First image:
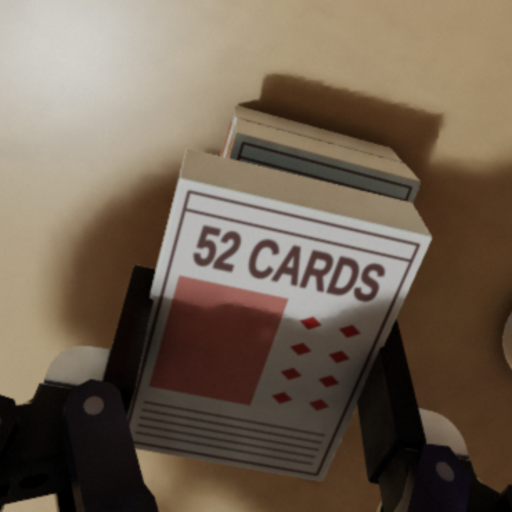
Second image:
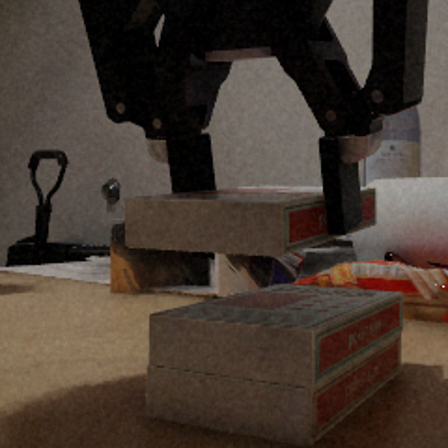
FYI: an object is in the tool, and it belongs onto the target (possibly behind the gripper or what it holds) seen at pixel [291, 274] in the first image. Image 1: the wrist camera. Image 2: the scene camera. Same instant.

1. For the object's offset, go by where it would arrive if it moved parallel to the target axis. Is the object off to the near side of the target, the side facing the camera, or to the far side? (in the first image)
near
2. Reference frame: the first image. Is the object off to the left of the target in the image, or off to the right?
It's off to the left.
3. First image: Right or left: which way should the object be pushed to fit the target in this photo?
It should be pushed to the right.
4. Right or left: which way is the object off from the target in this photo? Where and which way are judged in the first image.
It's off to the left.
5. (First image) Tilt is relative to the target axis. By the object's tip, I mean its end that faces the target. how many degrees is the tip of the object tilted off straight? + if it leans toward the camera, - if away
+5°
